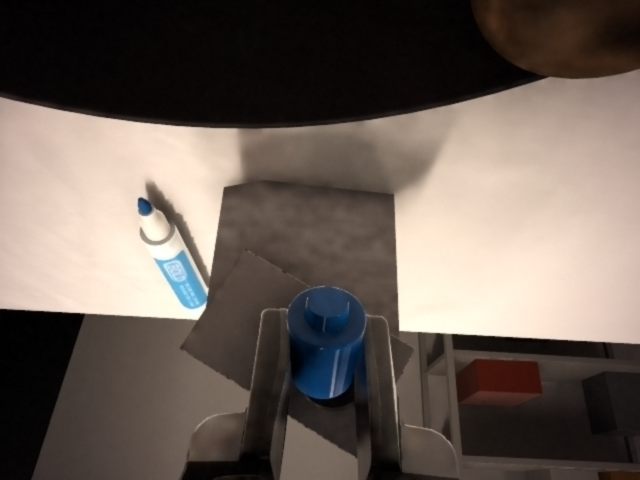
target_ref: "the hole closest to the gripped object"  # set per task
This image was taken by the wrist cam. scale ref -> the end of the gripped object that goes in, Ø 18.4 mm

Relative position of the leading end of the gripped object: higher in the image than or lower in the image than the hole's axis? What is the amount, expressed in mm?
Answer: 0.6 mm lower

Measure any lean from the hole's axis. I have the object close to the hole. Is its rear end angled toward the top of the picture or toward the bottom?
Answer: Top

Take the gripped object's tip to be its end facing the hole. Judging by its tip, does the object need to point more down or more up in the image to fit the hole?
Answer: up

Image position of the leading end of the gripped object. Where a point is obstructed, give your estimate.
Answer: [322, 372]

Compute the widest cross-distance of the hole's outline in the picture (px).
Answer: 82

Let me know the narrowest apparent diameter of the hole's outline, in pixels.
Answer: 78

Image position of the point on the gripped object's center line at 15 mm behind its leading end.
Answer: [324, 337]

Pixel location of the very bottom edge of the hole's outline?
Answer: [335, 411]

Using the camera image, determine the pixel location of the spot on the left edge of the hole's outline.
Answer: [295, 370]

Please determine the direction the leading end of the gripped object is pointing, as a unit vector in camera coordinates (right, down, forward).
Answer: [-0.04, 0.75, 0.66]

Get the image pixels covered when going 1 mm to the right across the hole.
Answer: 3.3

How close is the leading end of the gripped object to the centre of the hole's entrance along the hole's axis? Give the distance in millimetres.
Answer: Unclear when looking along the axis: about 9 to 25 mm. A side view would settle it.

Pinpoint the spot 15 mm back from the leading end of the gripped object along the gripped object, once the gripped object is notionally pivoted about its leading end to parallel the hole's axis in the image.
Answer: [323, 371]

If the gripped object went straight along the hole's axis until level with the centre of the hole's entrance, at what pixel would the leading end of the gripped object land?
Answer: [321, 372]
